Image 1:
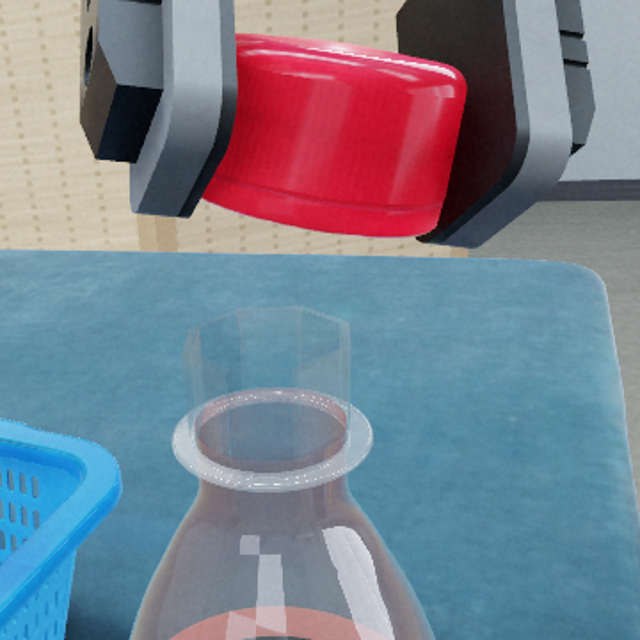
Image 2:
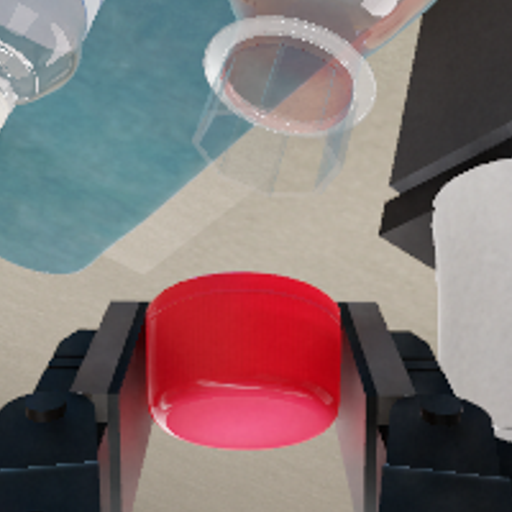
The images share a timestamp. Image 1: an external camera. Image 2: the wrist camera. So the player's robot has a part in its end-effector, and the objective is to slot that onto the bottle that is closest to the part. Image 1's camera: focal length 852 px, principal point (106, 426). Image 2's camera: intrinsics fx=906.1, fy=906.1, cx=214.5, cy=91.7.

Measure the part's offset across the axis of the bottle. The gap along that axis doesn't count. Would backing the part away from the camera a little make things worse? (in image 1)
No
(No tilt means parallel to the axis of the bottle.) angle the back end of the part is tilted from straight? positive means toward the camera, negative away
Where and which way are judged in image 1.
-4°
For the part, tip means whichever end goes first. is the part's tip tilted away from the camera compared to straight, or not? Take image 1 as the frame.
no
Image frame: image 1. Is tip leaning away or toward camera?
toward
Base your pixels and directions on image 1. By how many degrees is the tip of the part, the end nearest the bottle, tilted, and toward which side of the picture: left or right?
14° to the left
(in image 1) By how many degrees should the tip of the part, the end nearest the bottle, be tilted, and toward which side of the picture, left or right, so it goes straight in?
14° to the right
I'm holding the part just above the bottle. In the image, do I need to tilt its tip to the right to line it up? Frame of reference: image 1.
Yes
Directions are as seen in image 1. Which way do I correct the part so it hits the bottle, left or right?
left
